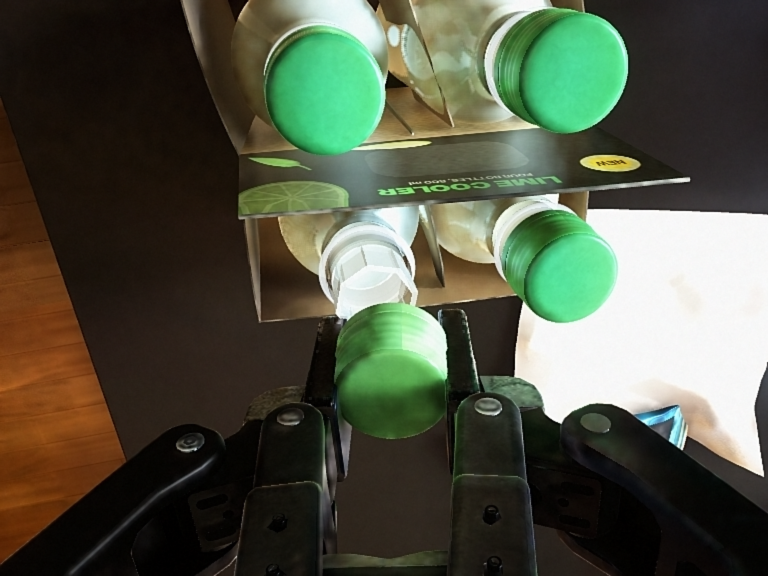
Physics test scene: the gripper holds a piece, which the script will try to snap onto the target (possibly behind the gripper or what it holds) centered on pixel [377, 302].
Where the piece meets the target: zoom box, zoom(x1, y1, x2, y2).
zoom(260, 210, 510, 460)
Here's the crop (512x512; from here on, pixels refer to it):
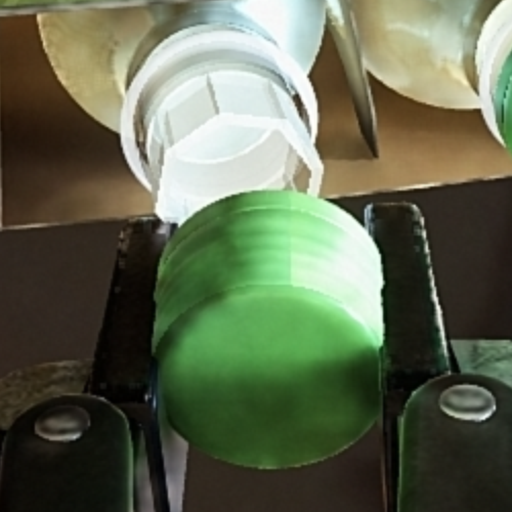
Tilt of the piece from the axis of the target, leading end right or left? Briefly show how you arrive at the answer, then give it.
Leading end at [271, 284]
10 mm back along its center line: [270, 339]
If it were straight, that would be at [285, 331]
The difference has a component of 17.0 px left
At about 9.31 px/mm, that's 17.0 / 9.31 = 1.8 mm
Its rear end leans asin(1.8 / 10) = 10° that way, so its leading end points right
=> Right
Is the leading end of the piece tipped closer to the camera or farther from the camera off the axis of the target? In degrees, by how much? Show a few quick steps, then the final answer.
Leading end at [271, 284]
10 mm back along its center line: [270, 339]
If it were straight, that would be at [285, 331]
The difference has a component of 4.8 px farther from the camera
At about 7.81 px/mm, that's 4.8 / 7.81 = 0.6 mm
Its rear end leans asin(0.6 / 10) = 3° that way, so its leading end points closer to the camera
=> 3° closer
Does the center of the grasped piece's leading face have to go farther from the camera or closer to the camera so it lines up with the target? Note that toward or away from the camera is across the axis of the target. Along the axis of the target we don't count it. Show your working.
Leading end at [271, 284], target at [239, 189]
Gap along the axis ≈ 12.2 mm
Pushed straight on, it lands at [255, 233]
Its miss has a component of 47.2 px farther from the camera
Scale that way ≈ 7.27 px/mm
Offset = 47.2 / 7.27 = 6.5 mm
=> Closer
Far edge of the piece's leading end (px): [298, 369]
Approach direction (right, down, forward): [-0.15, -0.42, 0.90]
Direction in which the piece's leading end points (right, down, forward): [0.02, -0.52, 0.86]
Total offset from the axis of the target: 6.5 mm
